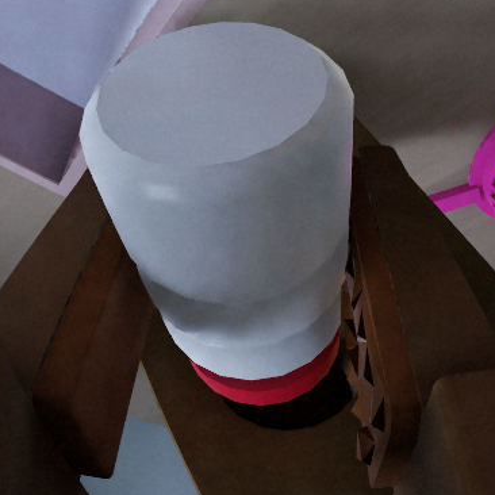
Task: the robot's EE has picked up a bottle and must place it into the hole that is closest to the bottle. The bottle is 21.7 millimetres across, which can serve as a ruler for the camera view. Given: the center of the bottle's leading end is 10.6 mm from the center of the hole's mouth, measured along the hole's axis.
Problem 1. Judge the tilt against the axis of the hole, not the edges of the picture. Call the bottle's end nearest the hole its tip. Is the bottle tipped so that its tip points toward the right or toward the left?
Its tip points toward the right.

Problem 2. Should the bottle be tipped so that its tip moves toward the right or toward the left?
Its tip should move toward the left.

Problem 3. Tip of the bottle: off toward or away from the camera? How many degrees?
Toward, 2.7°

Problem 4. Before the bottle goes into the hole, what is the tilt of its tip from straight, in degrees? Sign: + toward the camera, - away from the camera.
+2.7°

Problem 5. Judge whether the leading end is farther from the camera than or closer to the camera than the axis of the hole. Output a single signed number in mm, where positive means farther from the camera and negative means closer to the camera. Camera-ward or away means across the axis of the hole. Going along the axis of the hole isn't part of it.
-0.9

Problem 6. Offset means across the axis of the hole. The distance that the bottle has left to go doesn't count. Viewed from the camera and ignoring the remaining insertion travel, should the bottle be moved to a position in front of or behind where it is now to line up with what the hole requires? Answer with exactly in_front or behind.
behind

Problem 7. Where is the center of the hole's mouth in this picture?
(286, 356)

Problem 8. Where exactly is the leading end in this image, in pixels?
(263, 337)

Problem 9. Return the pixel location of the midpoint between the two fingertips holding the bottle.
(248, 197)

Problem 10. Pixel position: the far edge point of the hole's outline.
(280, 289)

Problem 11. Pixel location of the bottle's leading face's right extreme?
(339, 329)

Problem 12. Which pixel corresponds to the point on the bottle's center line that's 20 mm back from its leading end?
(245, 259)

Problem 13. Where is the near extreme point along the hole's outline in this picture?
(294, 430)

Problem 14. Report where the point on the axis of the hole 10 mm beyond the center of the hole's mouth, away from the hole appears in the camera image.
(286, 331)

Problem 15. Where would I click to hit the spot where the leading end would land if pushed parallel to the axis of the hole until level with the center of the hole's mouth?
(267, 363)

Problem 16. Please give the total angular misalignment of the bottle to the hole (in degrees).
3.8
